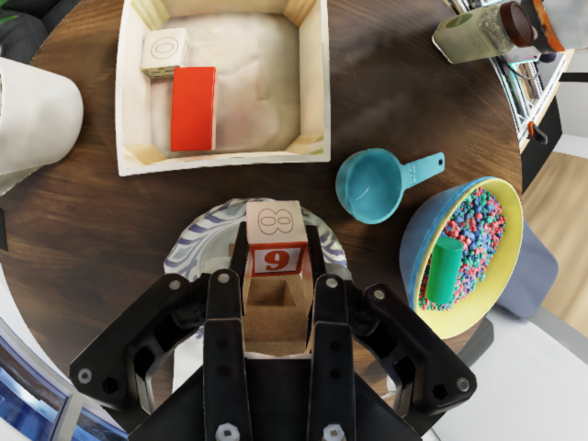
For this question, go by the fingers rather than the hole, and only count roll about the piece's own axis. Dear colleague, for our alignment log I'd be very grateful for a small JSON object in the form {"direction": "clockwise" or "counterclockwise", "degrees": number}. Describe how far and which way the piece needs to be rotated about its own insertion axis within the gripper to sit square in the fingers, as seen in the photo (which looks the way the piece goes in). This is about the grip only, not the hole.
{"direction": "clockwise", "degrees": 8}
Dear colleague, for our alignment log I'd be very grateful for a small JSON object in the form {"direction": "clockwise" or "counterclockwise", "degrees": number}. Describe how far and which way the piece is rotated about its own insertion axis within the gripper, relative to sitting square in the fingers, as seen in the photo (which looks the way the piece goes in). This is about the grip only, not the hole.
{"direction": "counterclockwise", "degrees": 8}
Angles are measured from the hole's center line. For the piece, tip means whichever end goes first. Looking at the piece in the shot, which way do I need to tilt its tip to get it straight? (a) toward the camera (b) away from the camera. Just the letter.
a
